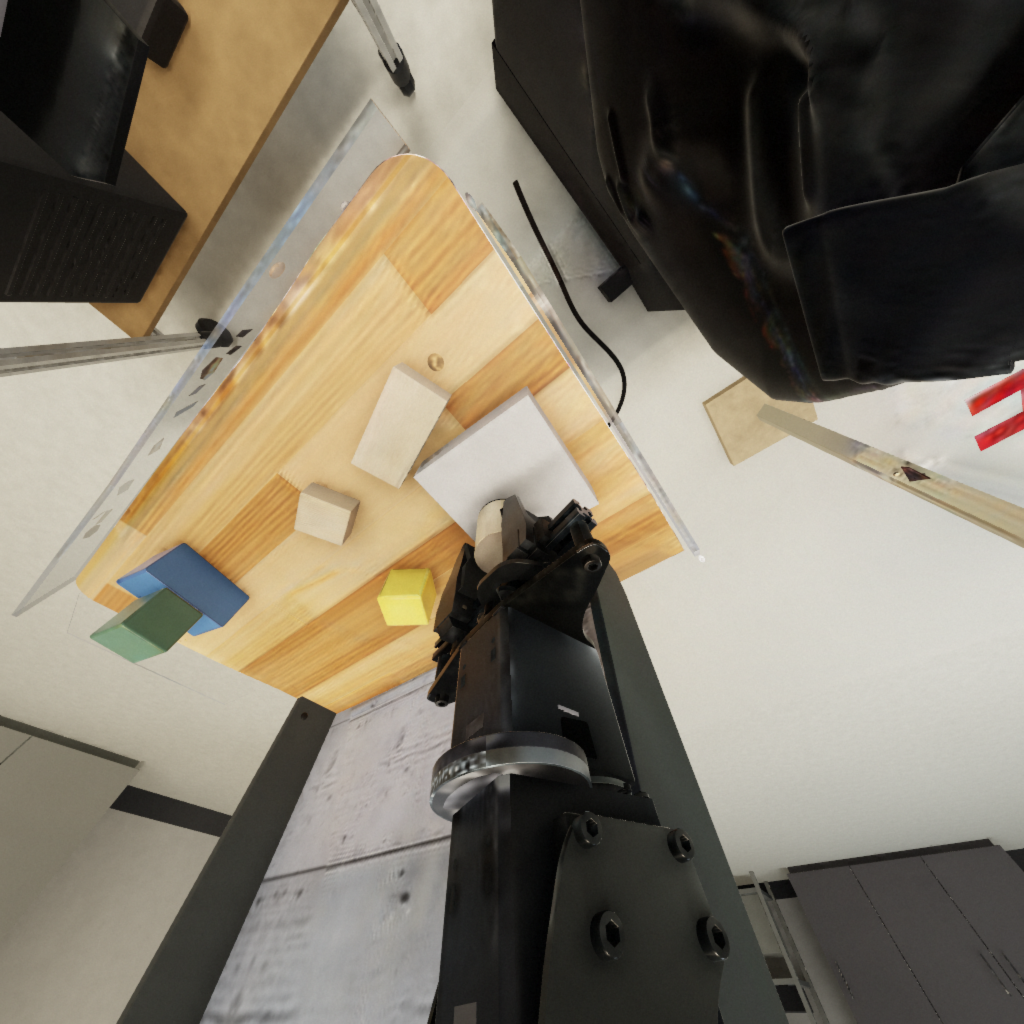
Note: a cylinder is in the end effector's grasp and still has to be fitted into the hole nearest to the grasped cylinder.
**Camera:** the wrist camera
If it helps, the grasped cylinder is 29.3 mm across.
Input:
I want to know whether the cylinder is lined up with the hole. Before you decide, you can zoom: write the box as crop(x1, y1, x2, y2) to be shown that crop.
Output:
crop(440, 490, 550, 600)
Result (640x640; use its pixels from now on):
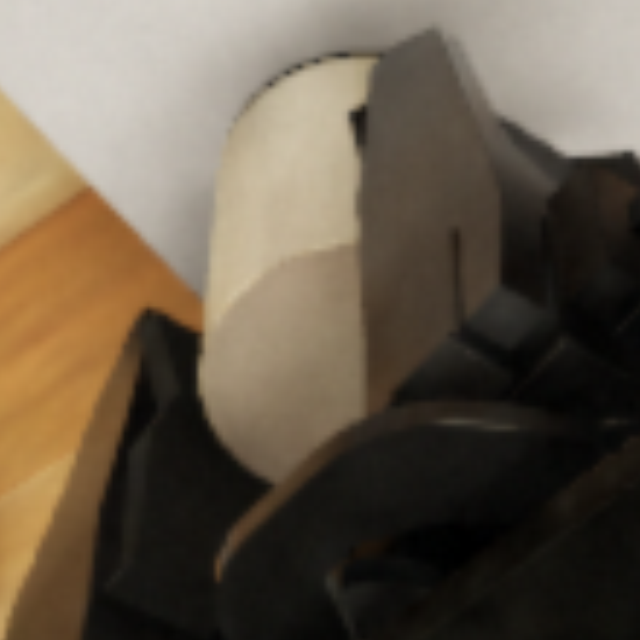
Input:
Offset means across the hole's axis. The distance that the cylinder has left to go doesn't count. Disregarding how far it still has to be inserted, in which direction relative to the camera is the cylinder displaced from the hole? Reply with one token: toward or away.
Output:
toward
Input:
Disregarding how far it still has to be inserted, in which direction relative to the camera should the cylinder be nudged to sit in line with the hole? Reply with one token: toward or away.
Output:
away
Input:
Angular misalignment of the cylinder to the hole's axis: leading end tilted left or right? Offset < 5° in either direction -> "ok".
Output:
ok
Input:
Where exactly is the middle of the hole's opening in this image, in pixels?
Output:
[370, 180]
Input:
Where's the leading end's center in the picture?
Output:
[367, 185]
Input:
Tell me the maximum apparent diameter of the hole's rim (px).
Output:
298 px
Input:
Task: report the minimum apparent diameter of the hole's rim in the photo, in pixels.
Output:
247 px
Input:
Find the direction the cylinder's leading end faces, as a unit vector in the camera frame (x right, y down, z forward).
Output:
[-0.04, -0.52, 0.85]
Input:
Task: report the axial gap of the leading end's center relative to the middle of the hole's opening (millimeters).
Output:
5.6 mm
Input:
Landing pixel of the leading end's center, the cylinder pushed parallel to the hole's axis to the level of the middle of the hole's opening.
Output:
[369, 154]
